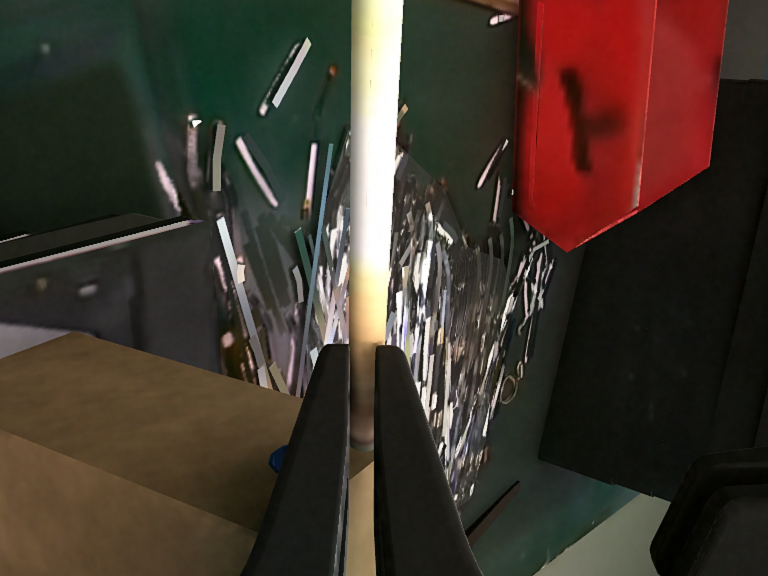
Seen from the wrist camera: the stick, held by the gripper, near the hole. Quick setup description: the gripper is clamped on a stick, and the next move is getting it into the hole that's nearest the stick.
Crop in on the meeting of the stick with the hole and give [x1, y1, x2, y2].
[160, 196, 540, 576]
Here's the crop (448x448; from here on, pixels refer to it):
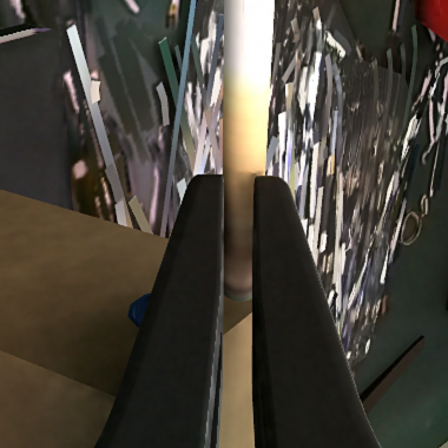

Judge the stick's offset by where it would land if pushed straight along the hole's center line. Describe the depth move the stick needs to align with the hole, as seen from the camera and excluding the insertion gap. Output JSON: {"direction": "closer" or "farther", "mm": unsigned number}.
{"direction": "farther", "mm": 1.0}

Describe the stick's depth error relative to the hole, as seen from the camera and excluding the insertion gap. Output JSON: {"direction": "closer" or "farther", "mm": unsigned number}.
{"direction": "closer", "mm": 1.0}

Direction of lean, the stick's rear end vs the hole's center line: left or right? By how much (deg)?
0°

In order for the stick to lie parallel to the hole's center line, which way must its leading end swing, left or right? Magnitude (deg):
0°

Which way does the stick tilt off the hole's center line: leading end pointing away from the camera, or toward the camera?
Away

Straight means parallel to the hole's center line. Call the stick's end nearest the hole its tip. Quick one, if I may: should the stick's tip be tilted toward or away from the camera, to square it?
Toward
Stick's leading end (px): [240, 285]
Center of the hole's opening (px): [173, 310]
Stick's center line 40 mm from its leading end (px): [248, 33]
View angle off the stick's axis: 37°
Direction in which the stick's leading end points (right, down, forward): [-0.03, 0.72, 0.69]
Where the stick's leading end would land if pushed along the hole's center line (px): [240, 314]
